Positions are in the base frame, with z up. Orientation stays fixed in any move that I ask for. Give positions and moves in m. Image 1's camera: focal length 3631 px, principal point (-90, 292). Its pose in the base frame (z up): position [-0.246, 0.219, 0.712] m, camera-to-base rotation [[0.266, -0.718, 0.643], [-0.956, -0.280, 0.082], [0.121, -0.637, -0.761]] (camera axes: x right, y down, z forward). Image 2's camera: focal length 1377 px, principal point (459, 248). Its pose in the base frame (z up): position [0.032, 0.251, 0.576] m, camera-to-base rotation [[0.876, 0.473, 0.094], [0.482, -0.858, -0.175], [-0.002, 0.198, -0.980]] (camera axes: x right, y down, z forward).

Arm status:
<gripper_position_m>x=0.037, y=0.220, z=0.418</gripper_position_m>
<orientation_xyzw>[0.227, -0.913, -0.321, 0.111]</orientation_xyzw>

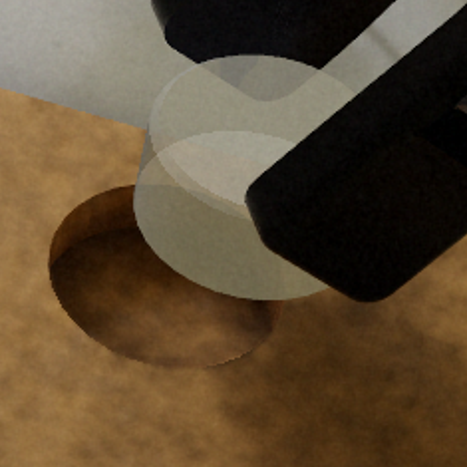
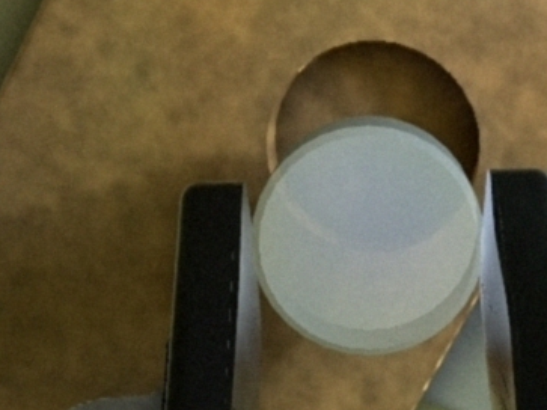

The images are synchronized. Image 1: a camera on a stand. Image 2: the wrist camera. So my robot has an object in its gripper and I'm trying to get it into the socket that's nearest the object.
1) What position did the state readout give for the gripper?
x=0.037, y=0.220, z=0.418

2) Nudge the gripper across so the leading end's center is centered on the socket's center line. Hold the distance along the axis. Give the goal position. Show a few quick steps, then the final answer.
Now at x=0.037, y=0.220, z=0.418
Move by x=-0.004, y=0.007, z=0.000
x: 0.037 - 0.004 = 0.033
y: 0.220 + 0.007 = 0.227
z: 0.418 + 0.000 = 0.418
Final answer: x=0.033, y=0.227, z=0.418

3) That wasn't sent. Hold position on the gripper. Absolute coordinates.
x=0.037, y=0.220, z=0.418
